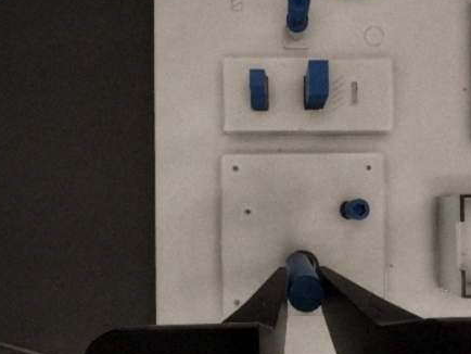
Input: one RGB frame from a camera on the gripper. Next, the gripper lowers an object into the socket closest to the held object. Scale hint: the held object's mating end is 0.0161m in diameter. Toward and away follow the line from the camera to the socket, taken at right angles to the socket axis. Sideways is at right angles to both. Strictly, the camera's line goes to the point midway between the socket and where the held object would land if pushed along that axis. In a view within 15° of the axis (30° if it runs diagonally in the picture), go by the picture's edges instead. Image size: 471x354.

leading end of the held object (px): [297, 264]
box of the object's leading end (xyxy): [285, 252, 309, 275]
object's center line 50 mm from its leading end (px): [306, 293]

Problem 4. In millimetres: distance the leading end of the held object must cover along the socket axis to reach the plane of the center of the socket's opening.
Unclear from this far: roughly 0 to 3 mm. A closer look would help.
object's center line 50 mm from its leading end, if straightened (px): [306, 292]
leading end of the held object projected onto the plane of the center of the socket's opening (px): [297, 263]

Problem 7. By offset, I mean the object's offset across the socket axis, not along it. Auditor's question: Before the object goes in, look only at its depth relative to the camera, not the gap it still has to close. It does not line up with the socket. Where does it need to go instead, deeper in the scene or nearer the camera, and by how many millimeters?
Deeper in the scene, 3.4 mm

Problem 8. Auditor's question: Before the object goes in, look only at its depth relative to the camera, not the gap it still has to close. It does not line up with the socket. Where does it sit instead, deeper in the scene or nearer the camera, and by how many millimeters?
Nearer the camera, 3.4 mm
